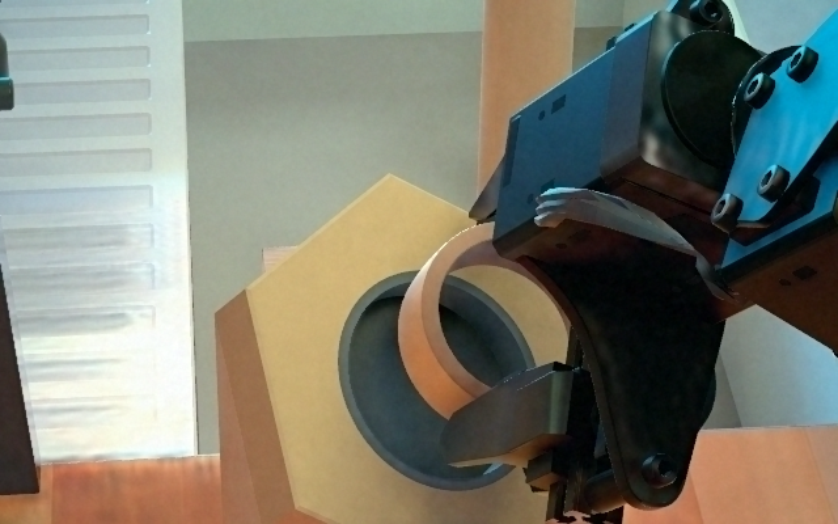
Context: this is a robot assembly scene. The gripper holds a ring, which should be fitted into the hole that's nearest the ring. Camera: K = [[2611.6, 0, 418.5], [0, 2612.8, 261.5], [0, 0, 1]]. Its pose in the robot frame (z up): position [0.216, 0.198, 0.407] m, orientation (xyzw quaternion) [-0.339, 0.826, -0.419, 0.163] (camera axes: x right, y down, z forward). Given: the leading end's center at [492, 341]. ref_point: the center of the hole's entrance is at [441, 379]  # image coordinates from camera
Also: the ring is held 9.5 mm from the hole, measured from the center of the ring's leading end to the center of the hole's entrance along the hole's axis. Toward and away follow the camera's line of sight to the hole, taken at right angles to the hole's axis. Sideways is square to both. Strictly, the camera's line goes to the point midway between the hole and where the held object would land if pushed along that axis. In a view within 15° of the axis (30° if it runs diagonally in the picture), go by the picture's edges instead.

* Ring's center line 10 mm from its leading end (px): [509, 325]
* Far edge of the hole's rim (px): [512, 333]
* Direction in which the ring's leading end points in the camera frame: [-0.31, 0.35, 0.88]
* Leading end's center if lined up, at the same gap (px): [464, 364]
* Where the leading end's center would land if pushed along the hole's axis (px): [469, 356]

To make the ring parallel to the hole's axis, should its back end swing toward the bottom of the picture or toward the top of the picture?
Down

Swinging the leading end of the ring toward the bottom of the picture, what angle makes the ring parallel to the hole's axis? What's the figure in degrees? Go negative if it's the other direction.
-5

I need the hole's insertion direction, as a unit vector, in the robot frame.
[0.64, 0.00, -0.77]

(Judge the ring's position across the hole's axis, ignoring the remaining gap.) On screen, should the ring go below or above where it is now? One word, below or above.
below

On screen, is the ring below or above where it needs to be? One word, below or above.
above

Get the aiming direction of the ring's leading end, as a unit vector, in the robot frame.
[0.56, -0.15, -0.81]

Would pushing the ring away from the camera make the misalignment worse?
Yes

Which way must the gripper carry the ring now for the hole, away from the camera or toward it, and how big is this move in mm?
Toward the camera, 8.8 mm.

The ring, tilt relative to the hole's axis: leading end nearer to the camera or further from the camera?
Further

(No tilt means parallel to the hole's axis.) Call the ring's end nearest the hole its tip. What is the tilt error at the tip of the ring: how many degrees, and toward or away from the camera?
9° away from the camera

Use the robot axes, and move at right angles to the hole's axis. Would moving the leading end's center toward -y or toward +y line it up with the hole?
+y
